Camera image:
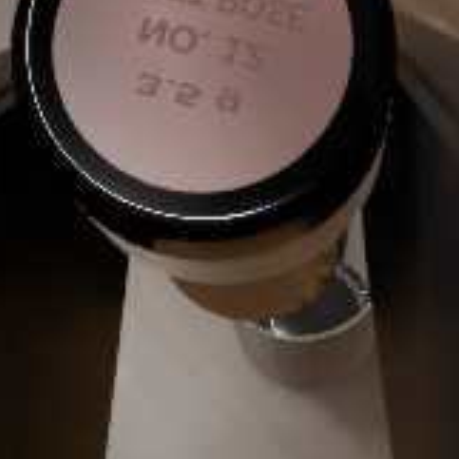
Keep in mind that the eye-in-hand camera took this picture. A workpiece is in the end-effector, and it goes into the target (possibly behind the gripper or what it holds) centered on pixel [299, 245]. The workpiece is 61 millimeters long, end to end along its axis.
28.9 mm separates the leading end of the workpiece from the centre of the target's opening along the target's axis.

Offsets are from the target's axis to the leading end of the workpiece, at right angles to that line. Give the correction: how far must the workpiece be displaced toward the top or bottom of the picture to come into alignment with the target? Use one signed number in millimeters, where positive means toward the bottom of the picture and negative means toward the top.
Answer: -3.4 mm

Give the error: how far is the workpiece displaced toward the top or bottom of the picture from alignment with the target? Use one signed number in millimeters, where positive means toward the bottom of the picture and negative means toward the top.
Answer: +3.4 mm

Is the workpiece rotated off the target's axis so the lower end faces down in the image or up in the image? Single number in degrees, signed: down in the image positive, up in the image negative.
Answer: -3

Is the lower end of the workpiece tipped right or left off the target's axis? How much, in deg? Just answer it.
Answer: 0°

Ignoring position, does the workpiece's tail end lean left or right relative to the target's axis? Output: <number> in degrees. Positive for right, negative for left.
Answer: 0
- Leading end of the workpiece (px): [252, 225]
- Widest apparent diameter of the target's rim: 180 px
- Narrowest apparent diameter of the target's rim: 176 px
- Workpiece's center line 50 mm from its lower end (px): [215, 92]
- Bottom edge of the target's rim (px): [299, 335]
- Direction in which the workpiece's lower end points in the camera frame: [0.01, 0.21, 0.98]
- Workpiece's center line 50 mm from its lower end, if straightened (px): [210, 50]
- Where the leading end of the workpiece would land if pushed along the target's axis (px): [265, 280]
